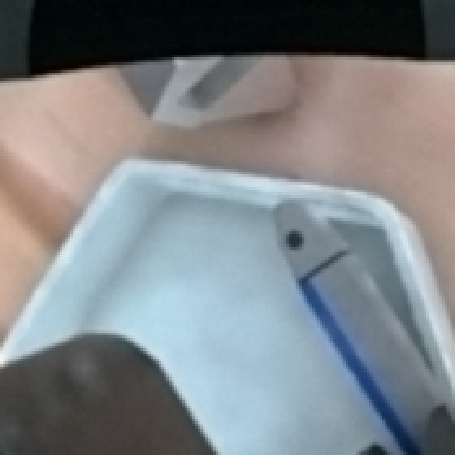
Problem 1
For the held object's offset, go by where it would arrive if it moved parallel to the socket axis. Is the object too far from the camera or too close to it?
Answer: Too far from the camera, by 5 mm.
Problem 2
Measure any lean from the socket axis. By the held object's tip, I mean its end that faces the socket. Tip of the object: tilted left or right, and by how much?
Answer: Right by 3°
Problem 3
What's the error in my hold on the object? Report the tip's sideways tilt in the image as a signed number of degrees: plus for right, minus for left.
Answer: 3°
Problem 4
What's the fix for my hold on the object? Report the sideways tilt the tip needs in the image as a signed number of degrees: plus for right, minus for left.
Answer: -3°
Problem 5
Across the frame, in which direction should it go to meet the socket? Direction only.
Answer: right
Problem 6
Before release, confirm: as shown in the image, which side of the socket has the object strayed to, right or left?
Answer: Left
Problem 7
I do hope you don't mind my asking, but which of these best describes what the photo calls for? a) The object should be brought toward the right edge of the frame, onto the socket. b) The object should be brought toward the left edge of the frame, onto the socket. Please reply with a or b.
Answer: a
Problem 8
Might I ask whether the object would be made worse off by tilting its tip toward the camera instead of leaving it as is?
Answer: Yes
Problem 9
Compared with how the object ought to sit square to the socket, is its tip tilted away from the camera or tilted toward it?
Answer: Toward it
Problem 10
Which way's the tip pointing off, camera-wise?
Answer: Toward the camera.
